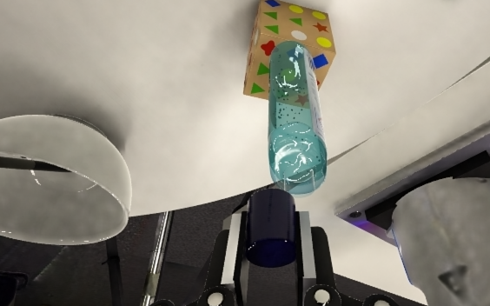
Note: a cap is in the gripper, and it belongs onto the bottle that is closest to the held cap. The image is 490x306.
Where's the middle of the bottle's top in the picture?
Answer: (297, 173)
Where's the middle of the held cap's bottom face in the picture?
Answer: (271, 203)
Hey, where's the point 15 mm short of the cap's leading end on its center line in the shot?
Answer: (272, 230)
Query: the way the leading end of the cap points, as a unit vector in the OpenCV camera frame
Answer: [-0.06, -0.65, 0.76]
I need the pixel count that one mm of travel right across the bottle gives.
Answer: 2.0
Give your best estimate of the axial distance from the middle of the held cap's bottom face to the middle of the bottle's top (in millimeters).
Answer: 17.3 mm
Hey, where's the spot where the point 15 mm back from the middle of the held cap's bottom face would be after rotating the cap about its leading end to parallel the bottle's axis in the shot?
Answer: (271, 232)
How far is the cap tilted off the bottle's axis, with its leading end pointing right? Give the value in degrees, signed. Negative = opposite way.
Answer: -1.3
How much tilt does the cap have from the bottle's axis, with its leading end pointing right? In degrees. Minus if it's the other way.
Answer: -1.3
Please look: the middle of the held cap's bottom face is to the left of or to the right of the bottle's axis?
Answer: Left
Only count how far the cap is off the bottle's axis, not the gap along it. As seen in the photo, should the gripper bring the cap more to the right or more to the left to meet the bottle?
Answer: It should bring it more to the right.
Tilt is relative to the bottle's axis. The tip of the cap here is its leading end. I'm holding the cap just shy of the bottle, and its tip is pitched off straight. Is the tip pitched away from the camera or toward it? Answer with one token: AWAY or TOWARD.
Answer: AWAY
